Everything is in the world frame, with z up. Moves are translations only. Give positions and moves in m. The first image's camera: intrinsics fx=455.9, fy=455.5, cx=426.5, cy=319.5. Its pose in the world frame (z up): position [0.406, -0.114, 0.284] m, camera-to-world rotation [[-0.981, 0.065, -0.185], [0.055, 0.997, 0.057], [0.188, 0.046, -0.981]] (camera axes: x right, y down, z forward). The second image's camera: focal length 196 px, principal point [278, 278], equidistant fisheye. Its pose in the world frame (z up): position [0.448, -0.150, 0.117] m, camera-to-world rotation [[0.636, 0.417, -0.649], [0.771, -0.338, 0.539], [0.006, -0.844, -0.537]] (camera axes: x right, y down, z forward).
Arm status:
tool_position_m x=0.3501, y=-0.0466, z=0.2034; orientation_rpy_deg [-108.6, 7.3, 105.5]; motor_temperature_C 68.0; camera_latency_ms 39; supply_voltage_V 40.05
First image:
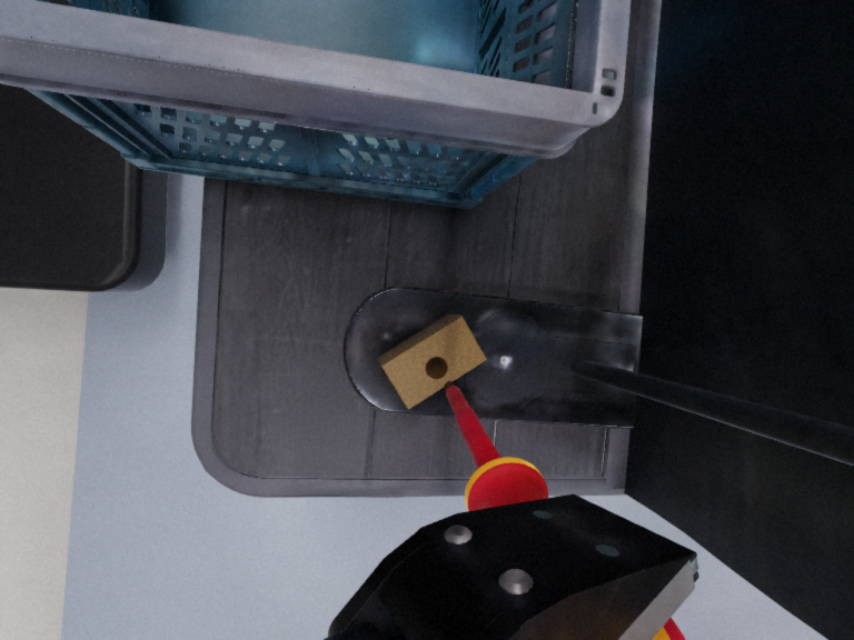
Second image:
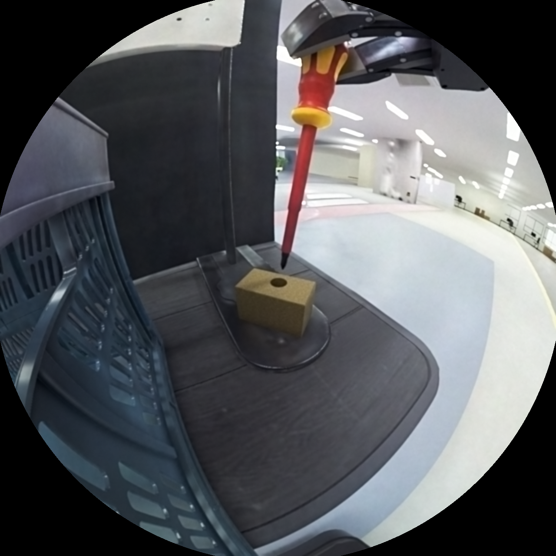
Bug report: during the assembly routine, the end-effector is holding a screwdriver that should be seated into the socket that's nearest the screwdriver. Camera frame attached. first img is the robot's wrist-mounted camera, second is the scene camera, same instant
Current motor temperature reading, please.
68.0 C
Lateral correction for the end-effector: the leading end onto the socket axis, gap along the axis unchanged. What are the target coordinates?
x=0.3546, y=-0.0542, z=0.2034
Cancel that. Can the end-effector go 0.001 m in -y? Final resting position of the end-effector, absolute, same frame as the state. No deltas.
x=0.3501, y=-0.0476, z=0.2034
